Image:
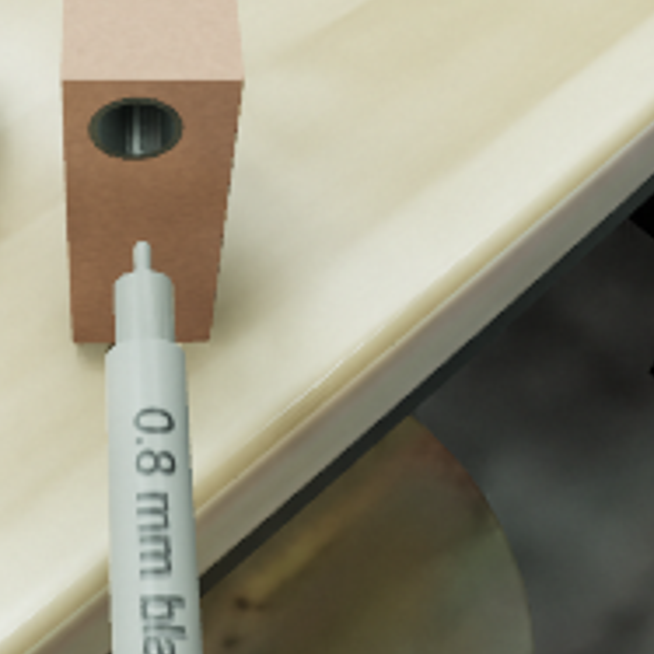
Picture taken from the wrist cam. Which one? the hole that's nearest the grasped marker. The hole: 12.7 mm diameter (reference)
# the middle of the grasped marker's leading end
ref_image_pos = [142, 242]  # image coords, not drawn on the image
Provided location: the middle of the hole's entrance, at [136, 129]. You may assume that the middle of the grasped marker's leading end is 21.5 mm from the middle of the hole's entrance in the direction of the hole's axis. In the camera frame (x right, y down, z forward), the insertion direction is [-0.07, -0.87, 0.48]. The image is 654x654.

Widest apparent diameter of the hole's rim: 78 px
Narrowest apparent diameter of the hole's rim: 51 px
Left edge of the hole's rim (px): [96, 130]
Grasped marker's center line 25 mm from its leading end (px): [146, 384]
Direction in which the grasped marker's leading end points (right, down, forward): [-0.07, -0.88, 0.47]
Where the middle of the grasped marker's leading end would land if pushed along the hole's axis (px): [139, 137]
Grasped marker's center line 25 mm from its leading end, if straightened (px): [147, 384]
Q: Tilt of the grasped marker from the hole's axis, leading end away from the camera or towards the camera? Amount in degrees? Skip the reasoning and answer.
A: 0°
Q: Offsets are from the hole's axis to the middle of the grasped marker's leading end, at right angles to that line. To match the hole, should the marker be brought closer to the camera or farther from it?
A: Closer
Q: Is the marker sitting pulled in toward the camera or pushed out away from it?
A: Pushed out away from the camera, 2.0 mm.
